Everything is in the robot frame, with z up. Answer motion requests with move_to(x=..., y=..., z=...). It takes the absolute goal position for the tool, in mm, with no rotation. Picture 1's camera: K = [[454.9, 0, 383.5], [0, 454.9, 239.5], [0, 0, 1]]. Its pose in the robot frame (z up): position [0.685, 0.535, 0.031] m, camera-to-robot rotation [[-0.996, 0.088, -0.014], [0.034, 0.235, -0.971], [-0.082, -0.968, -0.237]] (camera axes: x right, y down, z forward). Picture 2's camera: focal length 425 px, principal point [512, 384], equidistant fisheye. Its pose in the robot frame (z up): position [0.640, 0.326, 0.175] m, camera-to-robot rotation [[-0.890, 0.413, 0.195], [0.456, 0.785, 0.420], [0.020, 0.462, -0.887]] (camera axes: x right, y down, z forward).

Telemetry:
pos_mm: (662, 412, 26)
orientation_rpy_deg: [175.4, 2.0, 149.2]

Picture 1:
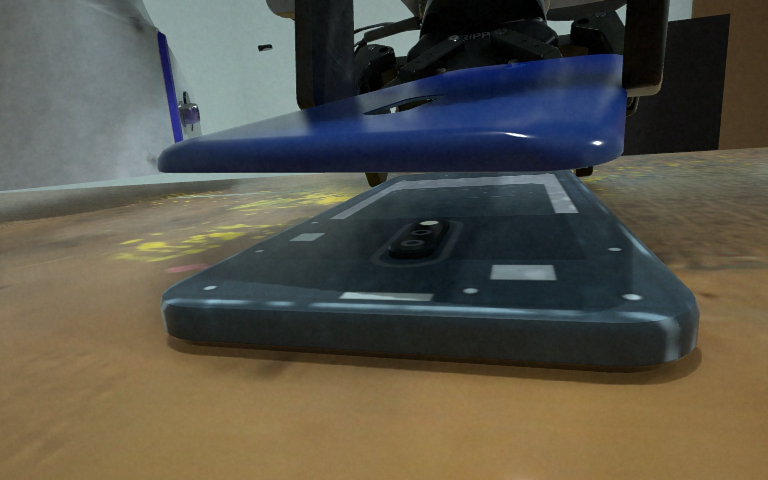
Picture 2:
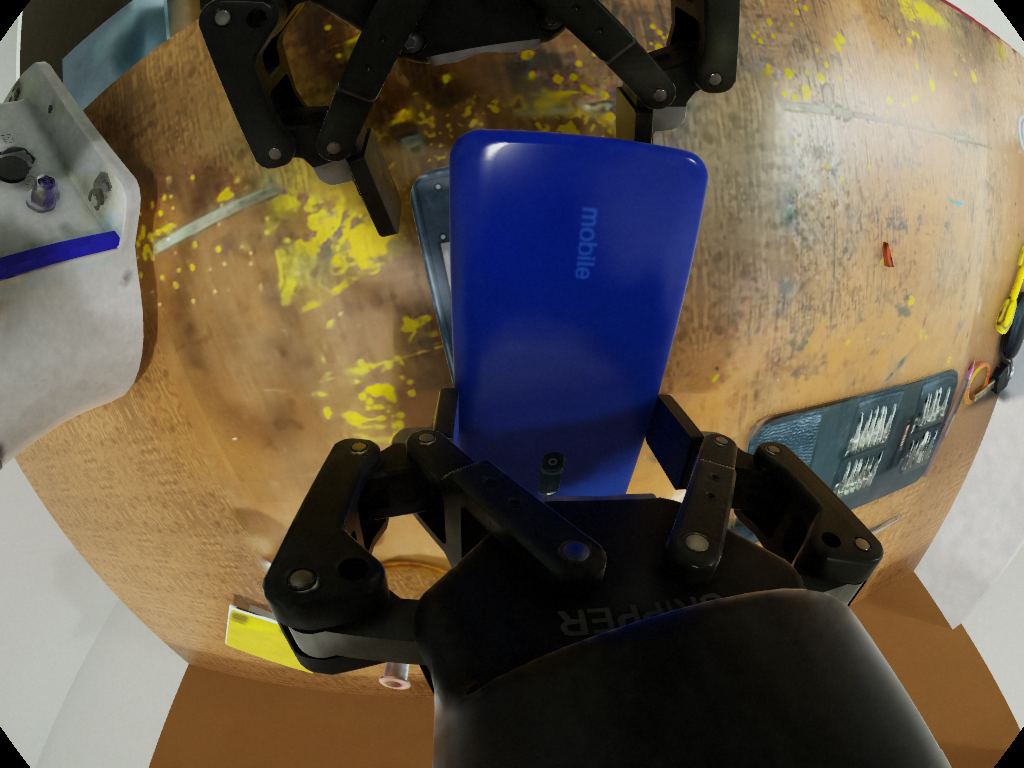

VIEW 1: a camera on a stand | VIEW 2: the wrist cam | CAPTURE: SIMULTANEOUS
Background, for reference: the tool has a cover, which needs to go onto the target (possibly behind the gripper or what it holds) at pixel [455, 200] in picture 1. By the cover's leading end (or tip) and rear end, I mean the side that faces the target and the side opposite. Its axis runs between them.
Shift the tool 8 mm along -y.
move_to(x=662, y=404, z=26)
